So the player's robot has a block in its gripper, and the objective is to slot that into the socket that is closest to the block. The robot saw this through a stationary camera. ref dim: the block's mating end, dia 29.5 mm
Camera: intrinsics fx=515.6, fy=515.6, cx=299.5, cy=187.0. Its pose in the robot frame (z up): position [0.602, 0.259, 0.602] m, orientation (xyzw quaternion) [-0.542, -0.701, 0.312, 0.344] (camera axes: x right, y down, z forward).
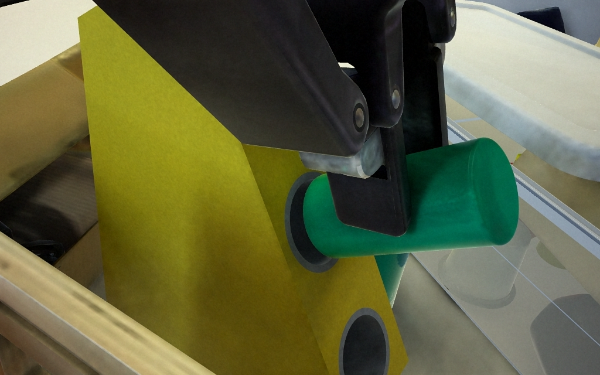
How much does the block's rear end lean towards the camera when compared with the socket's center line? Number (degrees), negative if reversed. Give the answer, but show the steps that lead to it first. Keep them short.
If it were straight, the block would be seen about 54° from end-on
It's seen about 50° from end-on
Its rear end leans 54 - 50 = 4° nearer to the camera, so its leading end points further from the camera
=> 4
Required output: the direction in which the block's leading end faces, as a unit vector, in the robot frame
[-0.35, -0.70, -0.62]
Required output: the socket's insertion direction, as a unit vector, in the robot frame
[-0.32, -0.77, -0.56]
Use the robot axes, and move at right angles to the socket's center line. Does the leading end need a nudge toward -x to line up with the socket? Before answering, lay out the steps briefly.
Move toward the bottom of the picture ≈ 1.6 mm, along [0.58, 0.30, -0.76]
Move further from the camera ≈ -1.2 mm, along [-0.75, 0.57, -0.35]
x: 1.6 × 0.58 + -1.2 × -0.75 = 1.8 mm
=> No
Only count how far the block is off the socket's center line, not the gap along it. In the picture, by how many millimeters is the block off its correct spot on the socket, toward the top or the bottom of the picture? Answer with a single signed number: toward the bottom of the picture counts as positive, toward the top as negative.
-1.6 mm
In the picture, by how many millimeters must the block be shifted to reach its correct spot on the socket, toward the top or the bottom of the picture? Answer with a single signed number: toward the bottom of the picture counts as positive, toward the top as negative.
+1.6 mm
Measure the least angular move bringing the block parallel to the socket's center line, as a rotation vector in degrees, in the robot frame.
[-5, 0, 2]
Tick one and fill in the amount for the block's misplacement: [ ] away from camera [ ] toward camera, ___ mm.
Away from camera, 1.2 mm
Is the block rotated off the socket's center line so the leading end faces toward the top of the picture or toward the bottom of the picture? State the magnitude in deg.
Down, 3 deg
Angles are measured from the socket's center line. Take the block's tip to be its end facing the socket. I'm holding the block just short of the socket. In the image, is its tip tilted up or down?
Down
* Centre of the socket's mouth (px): (317, 221)
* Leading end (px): (330, 215)
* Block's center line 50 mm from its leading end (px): (464, 194)
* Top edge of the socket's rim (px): (314, 178)
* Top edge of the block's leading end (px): (325, 174)
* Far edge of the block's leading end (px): (356, 213)
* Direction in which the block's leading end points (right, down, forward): [-0.71, 0.16, 0.69]
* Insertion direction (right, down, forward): [-0.77, 0.11, 0.63]
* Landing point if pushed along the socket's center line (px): (319, 216)
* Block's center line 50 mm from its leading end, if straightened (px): (471, 203)
